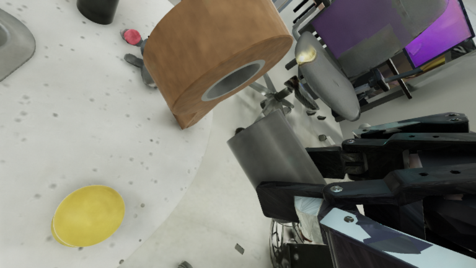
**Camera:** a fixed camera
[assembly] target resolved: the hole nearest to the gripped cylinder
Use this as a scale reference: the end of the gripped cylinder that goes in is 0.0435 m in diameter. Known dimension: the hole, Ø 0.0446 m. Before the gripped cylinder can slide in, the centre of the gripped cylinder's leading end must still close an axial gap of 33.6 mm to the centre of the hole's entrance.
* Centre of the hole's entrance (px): (233, 82)
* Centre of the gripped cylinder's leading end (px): (252, 125)
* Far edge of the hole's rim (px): (236, 87)
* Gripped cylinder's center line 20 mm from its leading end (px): (267, 150)
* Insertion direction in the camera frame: [-0.50, -0.86, -0.02]
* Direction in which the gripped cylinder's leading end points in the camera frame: [-0.53, -0.85, 0.03]
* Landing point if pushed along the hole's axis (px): (227, 83)
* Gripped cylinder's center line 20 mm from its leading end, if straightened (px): (266, 150)

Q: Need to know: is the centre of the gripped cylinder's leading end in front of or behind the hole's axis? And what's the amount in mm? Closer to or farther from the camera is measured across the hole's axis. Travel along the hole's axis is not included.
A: Hard to tell from this view: probably between 8.0 mm in front and 5.0 mm behind. A closer look or another angle would help.

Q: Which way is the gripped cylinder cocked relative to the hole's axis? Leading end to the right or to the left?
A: Left

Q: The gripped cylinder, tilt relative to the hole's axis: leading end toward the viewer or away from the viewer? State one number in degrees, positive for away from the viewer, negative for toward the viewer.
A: 3

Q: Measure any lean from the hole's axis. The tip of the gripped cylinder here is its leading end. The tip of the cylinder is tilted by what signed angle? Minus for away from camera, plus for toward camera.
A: -3°
